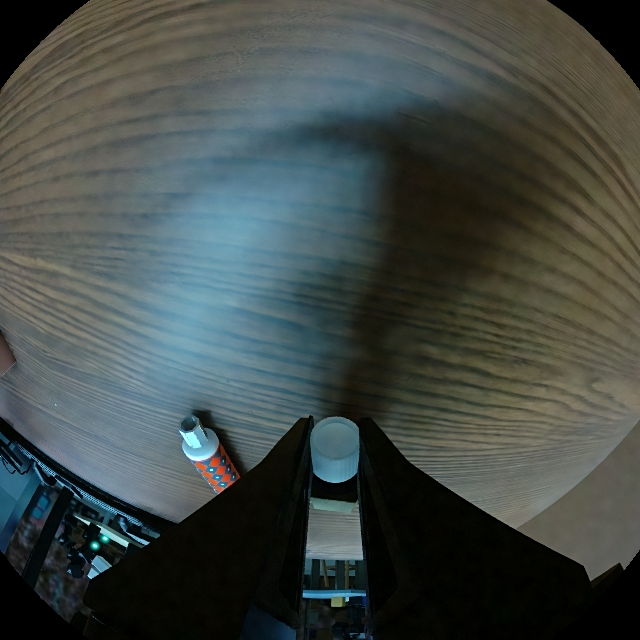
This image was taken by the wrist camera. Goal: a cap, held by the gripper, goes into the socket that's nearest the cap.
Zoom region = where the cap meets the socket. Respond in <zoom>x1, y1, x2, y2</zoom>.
<zoom>260, 390, 380, 510</zoom>
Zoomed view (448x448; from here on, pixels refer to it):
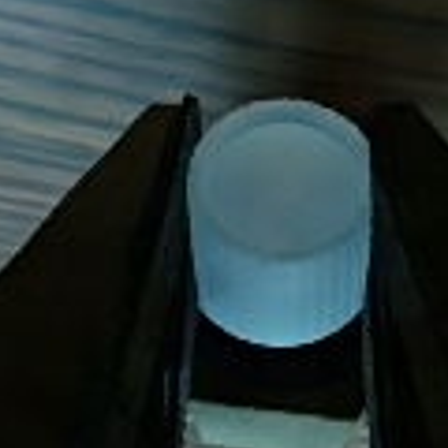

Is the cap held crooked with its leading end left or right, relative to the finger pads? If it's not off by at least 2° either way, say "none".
none

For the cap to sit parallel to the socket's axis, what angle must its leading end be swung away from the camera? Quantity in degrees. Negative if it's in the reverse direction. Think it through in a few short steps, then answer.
Leading end at (281, 261)
10 mm back along its center line: (282, 216)
If it were straight, that would be at (282, 225)
The difference has a component of 9.3 px away from the camera
At about 10.56 px/mm, that's 9.3 / 10.56 = 0.9 mm
Its tail end leans asin(0.9 / 10) = 5° that way, so its leading end points towards the camera
Final answer: 5

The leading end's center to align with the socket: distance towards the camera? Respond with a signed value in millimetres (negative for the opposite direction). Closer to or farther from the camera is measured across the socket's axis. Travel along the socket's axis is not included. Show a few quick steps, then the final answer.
Leading end at (281, 261), socket at (290, 282)
Gap along the axis ≈ 6.0 mm
Pushed straight in, it lands at (280, 280)
Its miss has a component of 1.7 px away from the camera
Scale that way ≈ 9.25 px/mm
Offset = 1.7 / 9.25 = 0.2 mm
Final answer: 0.2

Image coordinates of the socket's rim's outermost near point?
(286, 369)

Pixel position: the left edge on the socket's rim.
(196, 277)

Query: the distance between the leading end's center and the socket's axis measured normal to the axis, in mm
1.0 mm
